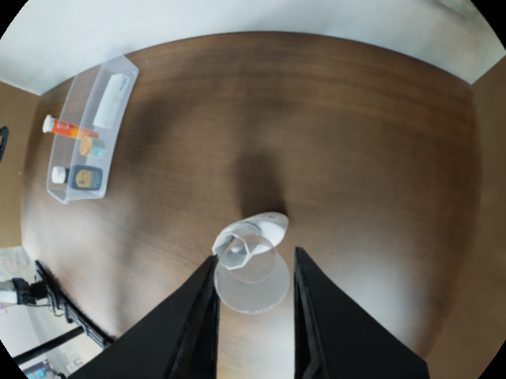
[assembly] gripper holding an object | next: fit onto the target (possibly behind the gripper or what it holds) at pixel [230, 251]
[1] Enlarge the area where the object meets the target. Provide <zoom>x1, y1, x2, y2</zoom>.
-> <zoom>200, 190, 340, 330</zoom>
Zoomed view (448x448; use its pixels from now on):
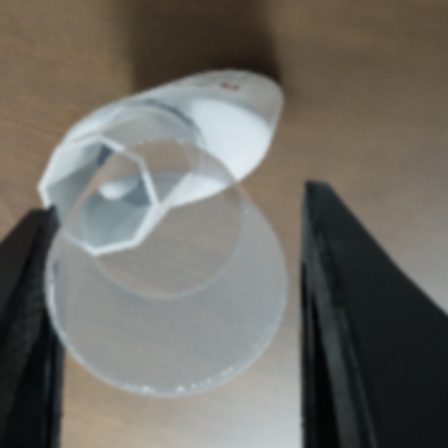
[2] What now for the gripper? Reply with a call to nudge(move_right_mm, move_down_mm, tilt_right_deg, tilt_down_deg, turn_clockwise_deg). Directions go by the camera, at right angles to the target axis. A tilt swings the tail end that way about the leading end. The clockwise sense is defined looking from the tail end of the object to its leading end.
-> nudge(-15.4, -2.3, -14, 6, 0)
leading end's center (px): [163, 221]
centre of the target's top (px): [97, 196]
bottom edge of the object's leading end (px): [164, 299]
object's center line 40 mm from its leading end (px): [165, 278]
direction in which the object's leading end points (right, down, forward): [-0.01, 0.15, 0.99]
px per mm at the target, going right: 4.6
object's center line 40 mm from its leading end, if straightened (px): [94, 304]
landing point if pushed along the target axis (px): [170, 212]
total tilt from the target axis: 15.0°
